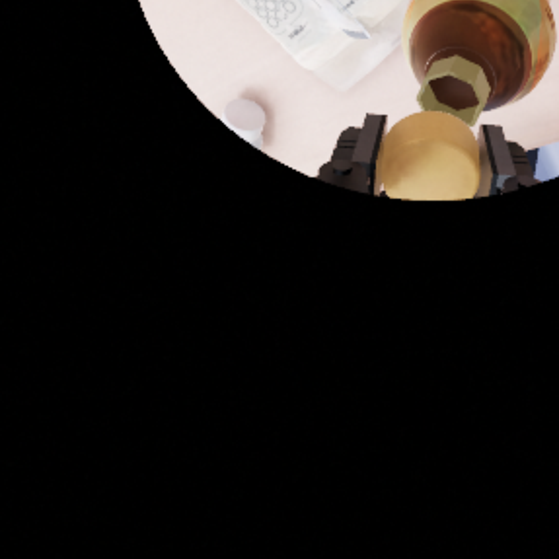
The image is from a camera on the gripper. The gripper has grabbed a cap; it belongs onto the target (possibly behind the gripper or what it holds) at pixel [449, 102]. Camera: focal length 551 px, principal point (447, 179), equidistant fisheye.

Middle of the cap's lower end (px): (430, 149)
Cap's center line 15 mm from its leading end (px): (430, 178)
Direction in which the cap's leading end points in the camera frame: [-0.01, -0.63, 0.78]
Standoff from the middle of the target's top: 27.8 mm
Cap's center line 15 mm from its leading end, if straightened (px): (418, 177)
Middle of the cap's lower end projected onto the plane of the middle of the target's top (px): (449, 106)
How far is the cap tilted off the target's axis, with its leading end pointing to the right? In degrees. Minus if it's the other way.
-12.7
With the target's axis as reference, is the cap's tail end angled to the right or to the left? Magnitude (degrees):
Right, 12.7°
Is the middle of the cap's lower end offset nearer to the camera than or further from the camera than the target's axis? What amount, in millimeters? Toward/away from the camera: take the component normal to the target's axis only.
Further, 1.6 mm
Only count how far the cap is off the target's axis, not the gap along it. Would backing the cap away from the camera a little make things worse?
Yes
